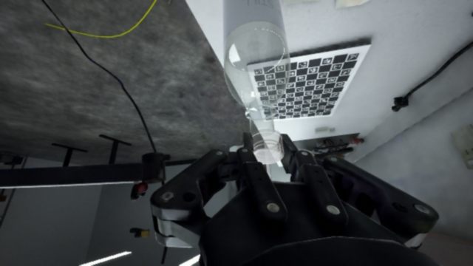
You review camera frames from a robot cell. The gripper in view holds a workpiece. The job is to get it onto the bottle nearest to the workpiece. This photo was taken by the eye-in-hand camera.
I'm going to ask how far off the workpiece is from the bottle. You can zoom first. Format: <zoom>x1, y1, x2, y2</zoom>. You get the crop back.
<zoom>220, 80, 320, 180</zoom>
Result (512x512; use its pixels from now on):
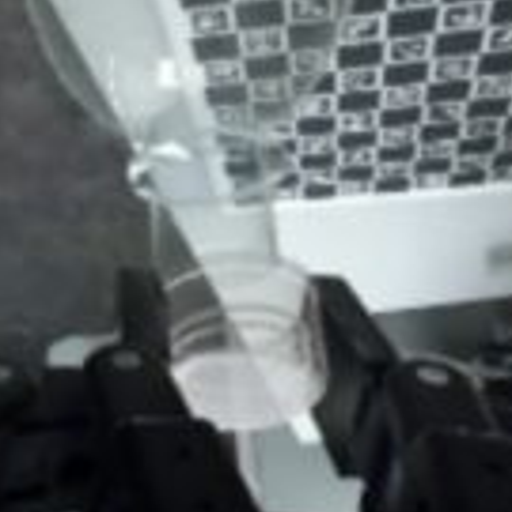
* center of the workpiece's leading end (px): (231, 300)
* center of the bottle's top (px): (208, 179)
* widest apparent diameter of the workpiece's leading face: 171 px
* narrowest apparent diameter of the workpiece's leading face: 96 px
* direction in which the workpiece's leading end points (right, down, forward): [0.03, -0.80, 0.60]
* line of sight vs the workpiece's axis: 55°
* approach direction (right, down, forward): [-0.04, -0.93, 0.35]
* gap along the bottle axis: 25.2 mm
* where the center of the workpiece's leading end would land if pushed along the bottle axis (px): (219, 178)
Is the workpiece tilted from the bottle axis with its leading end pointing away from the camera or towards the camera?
away
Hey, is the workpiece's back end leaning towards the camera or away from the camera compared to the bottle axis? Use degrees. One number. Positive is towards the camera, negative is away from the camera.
17
